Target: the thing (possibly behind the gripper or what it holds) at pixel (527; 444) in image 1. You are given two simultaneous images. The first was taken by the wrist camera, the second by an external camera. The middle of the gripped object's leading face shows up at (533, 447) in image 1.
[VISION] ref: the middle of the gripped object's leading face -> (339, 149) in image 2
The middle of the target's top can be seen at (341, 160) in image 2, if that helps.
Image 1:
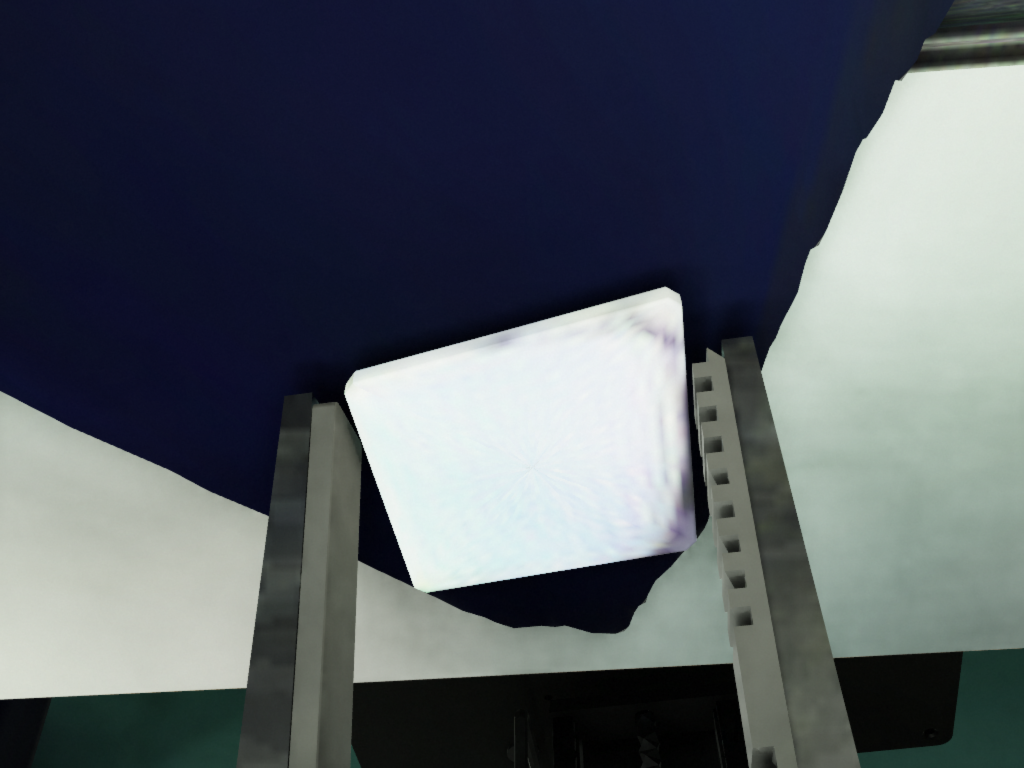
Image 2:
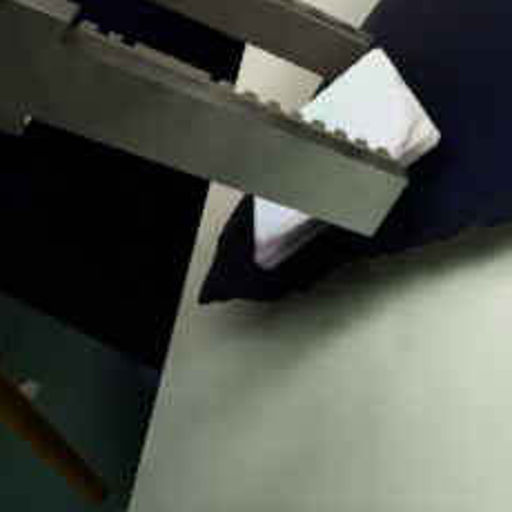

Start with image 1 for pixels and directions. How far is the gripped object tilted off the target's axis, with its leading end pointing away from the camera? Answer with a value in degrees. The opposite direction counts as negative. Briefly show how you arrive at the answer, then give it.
If it were straight, the gripped object would be seen about 40° from end-on
It's seen about 41° from end-on
Its rear end leans 41 - 40 = 1° further from the camera, so its leading end points nearer to the camera
Answer: -1
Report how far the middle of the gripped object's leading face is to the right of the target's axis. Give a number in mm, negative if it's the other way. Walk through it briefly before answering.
Leading end at (533, 447), target at (527, 444)
Gap along the axis ≈ 3.0 mm
Pushed straight on, it lands at (533, 432)
Its miss has a component of 6.4 px to the right
Scale that way ≈ 7.52 px/mm
Offset = 6.4 / 7.52 = 0.9 mm
Answer: 0.9
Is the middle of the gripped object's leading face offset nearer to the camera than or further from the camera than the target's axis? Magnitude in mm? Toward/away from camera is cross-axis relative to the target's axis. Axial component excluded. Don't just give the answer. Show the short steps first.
Image 1: leading end at (533, 447), target at (527, 444)
Image 2: leading end at (339, 149), target at (341, 160)
Let g be the gap along the axis, d the offset away from image 1's camera, and s the offset to the right in image 1
s ≈ 0.9 mm
In image 1 it looks 0.3 mm out along the axis: 0.65 g + 0.76 d = 0.3
In image 2 it looks -1.4 mm across the axis (down is positive): 0.86 d + 0.5 s = -1.4
Solving: g = 3.0 mm, d = -2.2 mm
Answer: 2.2 mm nearer
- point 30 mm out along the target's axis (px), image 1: (530, 618)
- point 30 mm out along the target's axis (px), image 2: (236, 66)
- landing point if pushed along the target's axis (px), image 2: (348, 158)
